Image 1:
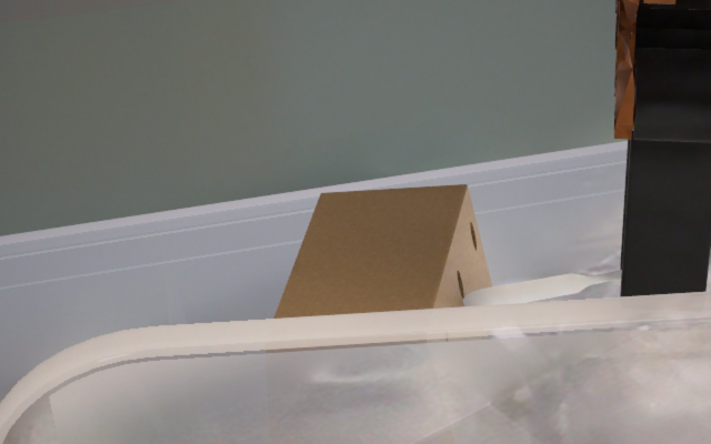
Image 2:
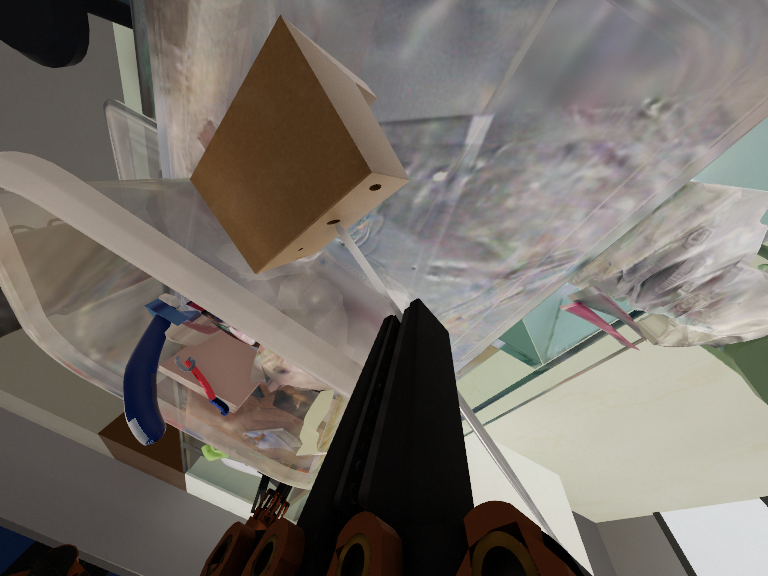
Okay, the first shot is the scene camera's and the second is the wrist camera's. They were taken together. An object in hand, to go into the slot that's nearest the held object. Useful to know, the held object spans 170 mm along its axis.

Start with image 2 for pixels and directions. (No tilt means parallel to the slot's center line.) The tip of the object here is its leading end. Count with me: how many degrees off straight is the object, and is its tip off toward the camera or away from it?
7.4 degrees, away from the camera.
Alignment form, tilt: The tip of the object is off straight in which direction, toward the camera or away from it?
The tip is off straight by 7.4° away from the camera.
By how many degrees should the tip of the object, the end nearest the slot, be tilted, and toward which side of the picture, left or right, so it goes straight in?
2.8° to the right
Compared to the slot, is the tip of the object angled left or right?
Left.
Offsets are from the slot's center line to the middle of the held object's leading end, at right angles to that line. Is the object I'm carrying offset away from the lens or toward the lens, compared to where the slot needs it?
It's offset away from the lens.
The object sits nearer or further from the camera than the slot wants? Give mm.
Further, 5 mm.
